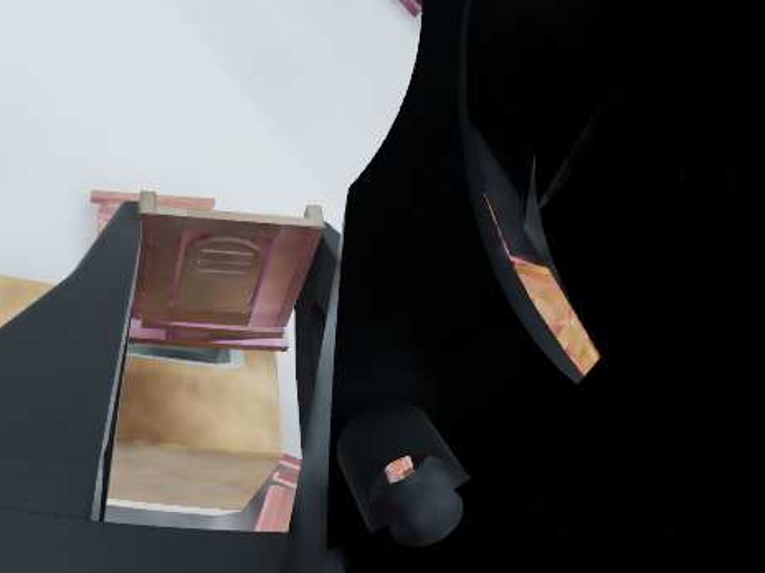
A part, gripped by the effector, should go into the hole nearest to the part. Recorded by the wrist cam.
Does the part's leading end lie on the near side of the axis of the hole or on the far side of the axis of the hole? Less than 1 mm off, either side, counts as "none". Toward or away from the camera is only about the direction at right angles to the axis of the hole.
near side
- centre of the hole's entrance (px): [138, 334]
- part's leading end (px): [199, 338]
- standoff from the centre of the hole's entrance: 8 mm
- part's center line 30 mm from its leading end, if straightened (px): [242, 241]
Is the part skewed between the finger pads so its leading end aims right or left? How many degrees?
0°
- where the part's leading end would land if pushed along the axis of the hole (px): [190, 360]
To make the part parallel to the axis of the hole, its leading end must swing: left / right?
left
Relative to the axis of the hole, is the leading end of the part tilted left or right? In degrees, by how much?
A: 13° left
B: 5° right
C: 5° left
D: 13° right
B
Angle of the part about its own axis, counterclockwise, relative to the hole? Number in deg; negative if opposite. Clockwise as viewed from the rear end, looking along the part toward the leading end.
+2
